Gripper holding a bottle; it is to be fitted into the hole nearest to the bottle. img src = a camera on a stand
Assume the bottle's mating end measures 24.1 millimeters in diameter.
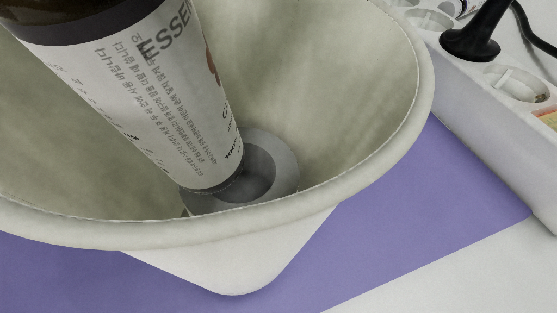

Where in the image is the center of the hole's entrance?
[239, 170]
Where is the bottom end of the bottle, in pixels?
[209, 160]
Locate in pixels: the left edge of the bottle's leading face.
[173, 169]
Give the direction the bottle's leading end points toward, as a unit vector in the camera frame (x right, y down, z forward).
[0.06, 0.44, 0.90]
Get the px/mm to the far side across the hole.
2.2
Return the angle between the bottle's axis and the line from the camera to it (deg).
31
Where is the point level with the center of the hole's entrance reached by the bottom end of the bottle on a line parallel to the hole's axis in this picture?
[215, 184]
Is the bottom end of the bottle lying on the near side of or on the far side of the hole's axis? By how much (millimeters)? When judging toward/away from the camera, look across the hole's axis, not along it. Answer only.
4.1 mm to the near side
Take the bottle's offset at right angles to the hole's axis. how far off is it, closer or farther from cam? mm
closer, 4.1 mm
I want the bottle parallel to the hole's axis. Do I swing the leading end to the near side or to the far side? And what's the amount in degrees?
9° to the near side
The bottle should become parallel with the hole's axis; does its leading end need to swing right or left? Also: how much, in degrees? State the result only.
9° left
